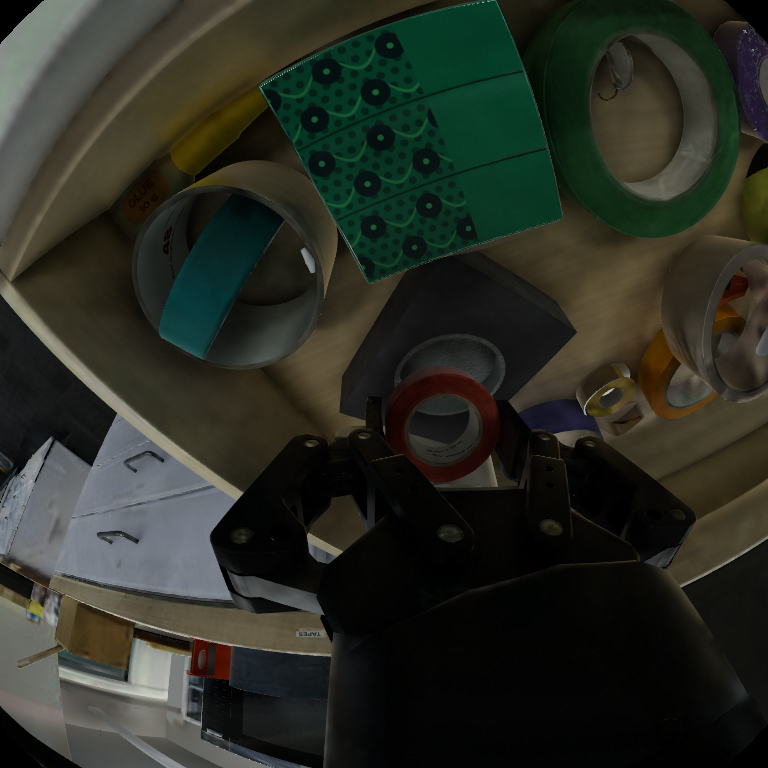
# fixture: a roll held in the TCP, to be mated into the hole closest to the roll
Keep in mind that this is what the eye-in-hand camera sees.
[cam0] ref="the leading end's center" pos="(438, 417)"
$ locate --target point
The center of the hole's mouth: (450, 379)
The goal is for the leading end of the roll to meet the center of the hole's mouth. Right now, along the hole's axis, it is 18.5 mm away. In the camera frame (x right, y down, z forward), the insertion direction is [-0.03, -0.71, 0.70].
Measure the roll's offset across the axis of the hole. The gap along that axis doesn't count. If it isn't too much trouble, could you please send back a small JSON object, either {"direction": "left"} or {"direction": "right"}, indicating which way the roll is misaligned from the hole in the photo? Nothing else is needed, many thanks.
{"direction": "left"}

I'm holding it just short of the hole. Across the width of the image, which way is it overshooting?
To the left.

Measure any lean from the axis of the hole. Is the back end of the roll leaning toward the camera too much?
Yes

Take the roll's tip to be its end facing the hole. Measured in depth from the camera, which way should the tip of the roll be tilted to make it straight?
Toward the camera

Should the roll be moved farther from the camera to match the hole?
No

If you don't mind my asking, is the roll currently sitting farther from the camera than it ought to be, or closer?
farther

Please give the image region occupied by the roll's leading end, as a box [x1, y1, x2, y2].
[384, 365, 489, 465]

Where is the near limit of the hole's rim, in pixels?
(443, 339)

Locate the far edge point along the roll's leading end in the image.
(449, 462)

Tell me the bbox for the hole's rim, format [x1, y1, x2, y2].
[398, 338, 500, 412]

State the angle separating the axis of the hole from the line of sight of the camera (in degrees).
46

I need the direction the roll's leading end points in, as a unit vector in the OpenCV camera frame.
[0.00, -0.25, 0.97]

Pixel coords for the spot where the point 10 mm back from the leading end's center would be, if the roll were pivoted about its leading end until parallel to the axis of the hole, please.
(440, 433)

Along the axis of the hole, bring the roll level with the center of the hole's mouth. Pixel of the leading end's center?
(433, 390)

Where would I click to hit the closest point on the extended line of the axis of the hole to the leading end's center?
(456, 405)

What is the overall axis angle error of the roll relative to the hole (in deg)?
31
